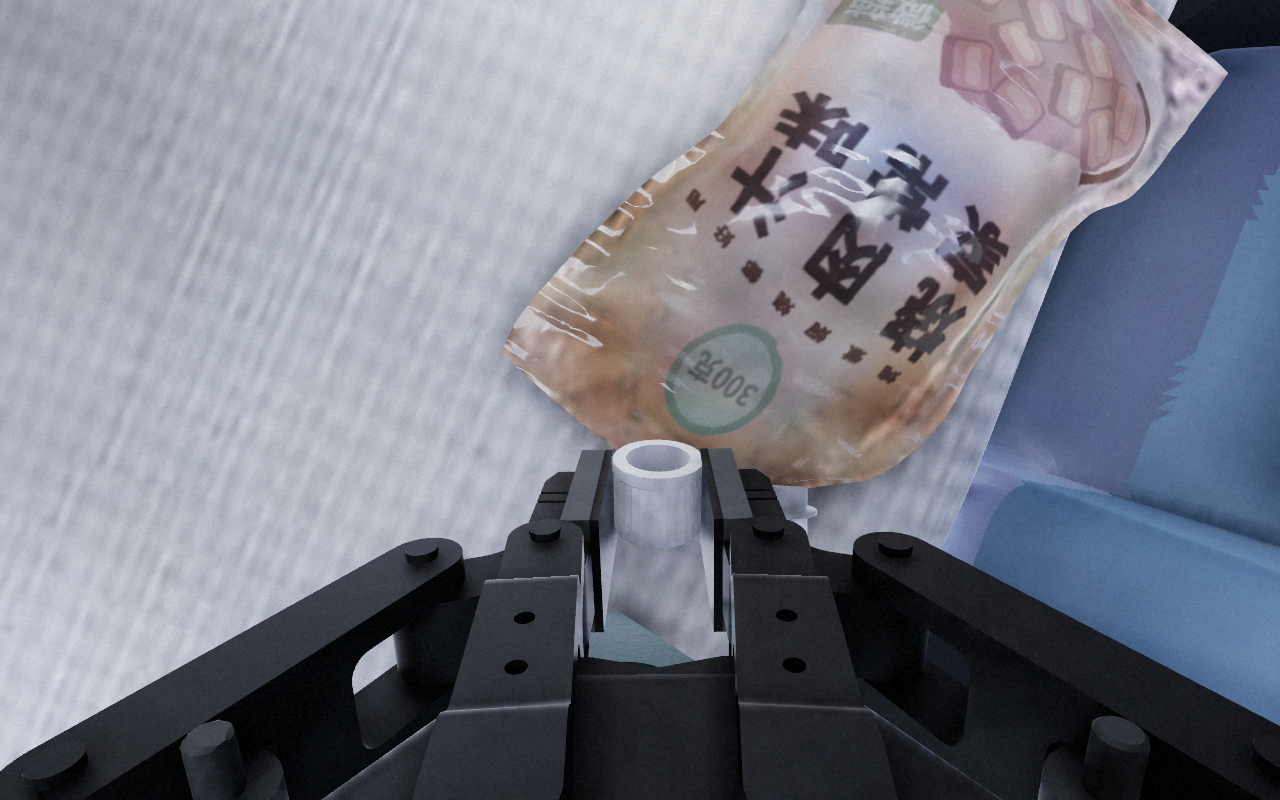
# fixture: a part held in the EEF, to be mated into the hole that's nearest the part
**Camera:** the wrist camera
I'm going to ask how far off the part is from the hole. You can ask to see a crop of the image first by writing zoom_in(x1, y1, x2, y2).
zoom_in(510, 320, 930, 740)
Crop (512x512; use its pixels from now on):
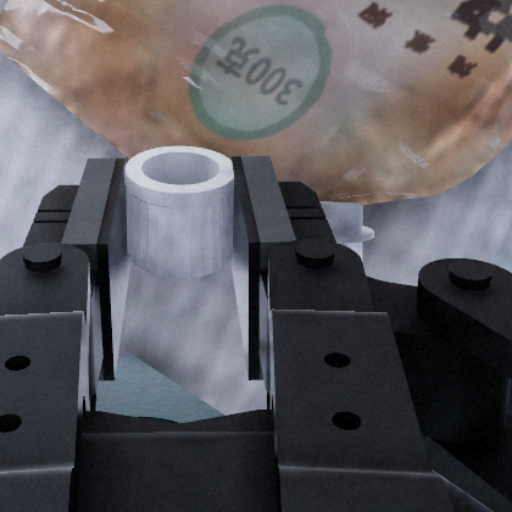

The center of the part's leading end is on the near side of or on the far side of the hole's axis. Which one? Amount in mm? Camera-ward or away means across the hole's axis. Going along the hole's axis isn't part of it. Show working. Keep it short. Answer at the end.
Leading end at (179, 252), hole at (139, 437)
Gap along the axis ≈ 33.3 mm
Pushed straight in, it lands at (178, 438)
Its miss has a component of 0.9 px to the near side
Scale that way ≈ 2.22 px/mm
Offset = 0.9 / 2.22 = 0.4 mm
Answer: near side, 0.4 mm

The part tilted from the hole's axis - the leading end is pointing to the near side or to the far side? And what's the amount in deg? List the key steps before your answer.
If it were straight, the part would be seen about 79° from end-on
It's seen about 60° from end-on
Its back end leans 79 - 60 = 19° to the near side, so its leading end points to the far side
Answer: far side, 19°

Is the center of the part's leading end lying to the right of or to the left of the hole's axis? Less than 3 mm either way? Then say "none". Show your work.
Leading end at (179, 252), hole at (139, 437)
Gap along the axis ≈ 33.3 mm
Pushed straight in, it lands at (178, 438)
Its miss has a component of 39.0 px right
Scale that way ≈ 5.6 px/mm
Offset = 39.0 / 5.6 = 7.0 mm
Answer: right

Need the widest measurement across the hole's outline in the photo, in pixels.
111 px

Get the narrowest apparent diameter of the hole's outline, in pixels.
44 px

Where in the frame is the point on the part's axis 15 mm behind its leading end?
(180, 175)

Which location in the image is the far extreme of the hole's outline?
(140, 416)

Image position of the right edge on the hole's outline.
(195, 437)

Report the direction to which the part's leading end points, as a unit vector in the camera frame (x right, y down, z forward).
[0.00, 0.94, 0.35]

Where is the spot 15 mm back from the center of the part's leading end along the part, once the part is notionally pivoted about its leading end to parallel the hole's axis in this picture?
(180, 168)

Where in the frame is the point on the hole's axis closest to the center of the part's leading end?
(140, 251)
